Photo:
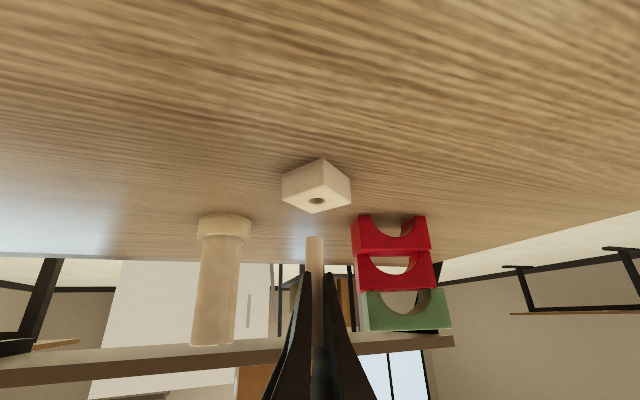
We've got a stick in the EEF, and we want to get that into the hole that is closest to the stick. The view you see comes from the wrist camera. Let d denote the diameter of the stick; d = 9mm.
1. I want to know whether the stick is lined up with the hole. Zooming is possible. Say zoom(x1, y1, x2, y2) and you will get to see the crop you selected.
zoom(250, 160, 400, 310)
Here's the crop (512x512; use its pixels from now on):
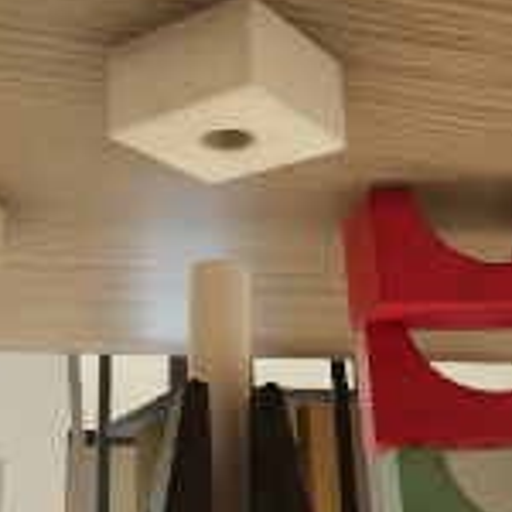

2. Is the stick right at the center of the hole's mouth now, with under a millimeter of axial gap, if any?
No

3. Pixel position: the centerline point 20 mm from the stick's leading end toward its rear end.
(218, 404)

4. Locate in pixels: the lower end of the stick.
(219, 266)

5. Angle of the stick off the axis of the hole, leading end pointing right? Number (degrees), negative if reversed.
2

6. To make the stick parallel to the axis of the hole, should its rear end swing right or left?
Right

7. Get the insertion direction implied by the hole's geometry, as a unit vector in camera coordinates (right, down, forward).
[-0.04, -0.92, 0.39]

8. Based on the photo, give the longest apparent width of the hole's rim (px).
57

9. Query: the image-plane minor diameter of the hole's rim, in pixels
22

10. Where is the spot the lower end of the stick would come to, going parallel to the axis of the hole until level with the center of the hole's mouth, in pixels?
(215, 128)

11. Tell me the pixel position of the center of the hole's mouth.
(228, 142)

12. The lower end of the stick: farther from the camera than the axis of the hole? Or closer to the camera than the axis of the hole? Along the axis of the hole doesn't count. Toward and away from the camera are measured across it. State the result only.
Closer

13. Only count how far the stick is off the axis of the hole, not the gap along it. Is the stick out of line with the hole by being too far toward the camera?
Yes

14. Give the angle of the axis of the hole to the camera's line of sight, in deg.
67

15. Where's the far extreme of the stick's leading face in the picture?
(220, 274)

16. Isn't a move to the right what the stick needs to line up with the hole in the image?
Yes

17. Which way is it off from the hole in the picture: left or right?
Left

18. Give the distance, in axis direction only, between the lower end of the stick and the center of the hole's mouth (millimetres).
22.7
